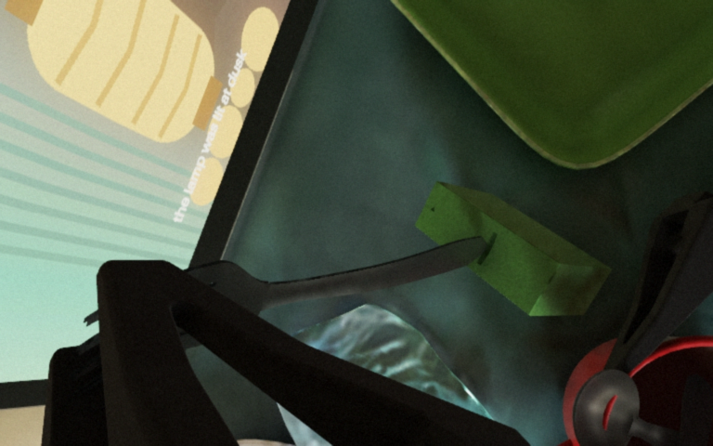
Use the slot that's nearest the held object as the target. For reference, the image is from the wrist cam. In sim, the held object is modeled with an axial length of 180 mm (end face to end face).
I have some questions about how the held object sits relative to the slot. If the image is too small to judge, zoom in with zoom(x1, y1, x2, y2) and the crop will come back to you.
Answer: zoom(400, 190, 550, 340)
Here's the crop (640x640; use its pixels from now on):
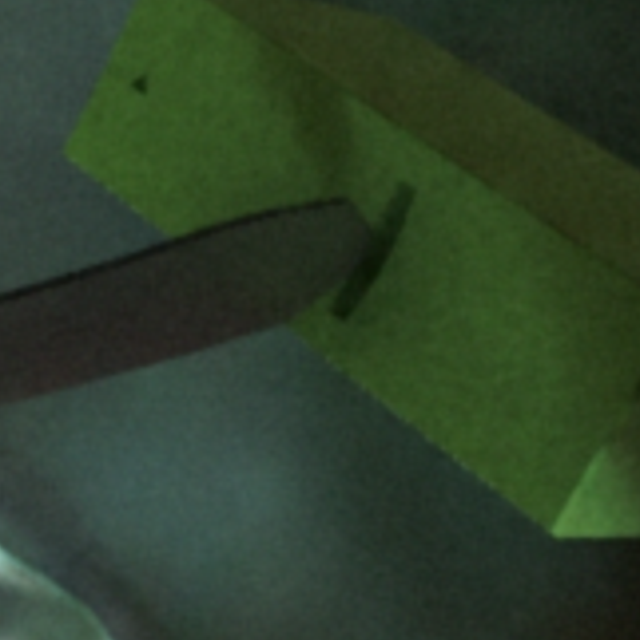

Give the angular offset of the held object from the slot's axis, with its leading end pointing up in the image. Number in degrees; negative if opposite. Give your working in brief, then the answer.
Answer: Leading end at (358,253)
50 mm back along its center line: (104,307)
If it were straight, that would be at (27,213)
The difference has a component of 82.1 px down in the image
At about 11.55 px/mm, that's 82.1 / 11.55 = 7.1 mm
Its back end leans asin(7.1 / 50) = 8° that way, so its leading end points up in the image
So: 8

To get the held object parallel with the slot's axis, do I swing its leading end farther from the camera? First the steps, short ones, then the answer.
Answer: Leading end at (358,253)
50 mm back along its center line: (104,307)
If it were straight, that would be at (27,213)
The difference has a component of 78.0 px closer to the camera
At about 8.79 px/mm, that's 78.0 / 8.79 = 8.9 mm
Its back end leans asin(8.9 / 50) = 10° that way, so its leading end points farther from the camera
So: No

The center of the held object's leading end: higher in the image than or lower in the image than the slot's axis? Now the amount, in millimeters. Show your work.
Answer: Leading end at (358,253), slot at (375,253)
Gap along the axis ≈ 3.3 mm
Pushed straight in, it lands at (377,255)
Its miss has a component of 1.9 px down in the image
Scale that way ≈ 9.72 px/mm
Offset = 1.9 / 9.72 = 0.2 mm
So: Lower, 0.2 mm
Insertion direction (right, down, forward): [0.73, 0.10, 0.68]
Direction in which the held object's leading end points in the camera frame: [0.61, -0.05, 0.79]
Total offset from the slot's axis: 0.3 mm
